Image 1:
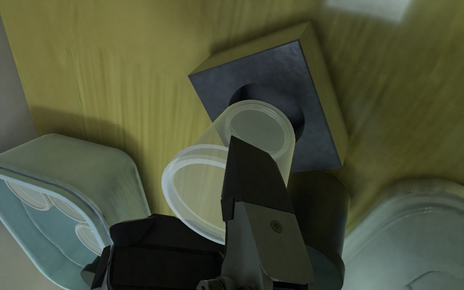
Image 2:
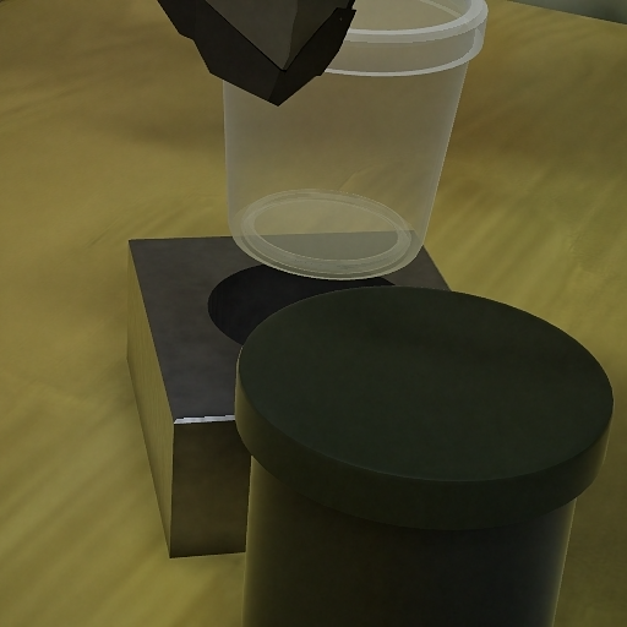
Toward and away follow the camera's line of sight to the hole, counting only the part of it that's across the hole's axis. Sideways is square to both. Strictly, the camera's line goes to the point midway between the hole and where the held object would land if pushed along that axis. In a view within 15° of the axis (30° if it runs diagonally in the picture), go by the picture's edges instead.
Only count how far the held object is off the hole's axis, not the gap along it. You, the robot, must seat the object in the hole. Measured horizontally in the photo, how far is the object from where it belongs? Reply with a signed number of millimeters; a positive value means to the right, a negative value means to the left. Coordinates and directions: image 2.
+1.4 mm
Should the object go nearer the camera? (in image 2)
Yes
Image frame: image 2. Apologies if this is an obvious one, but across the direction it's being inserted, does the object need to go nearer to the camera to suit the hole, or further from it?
nearer
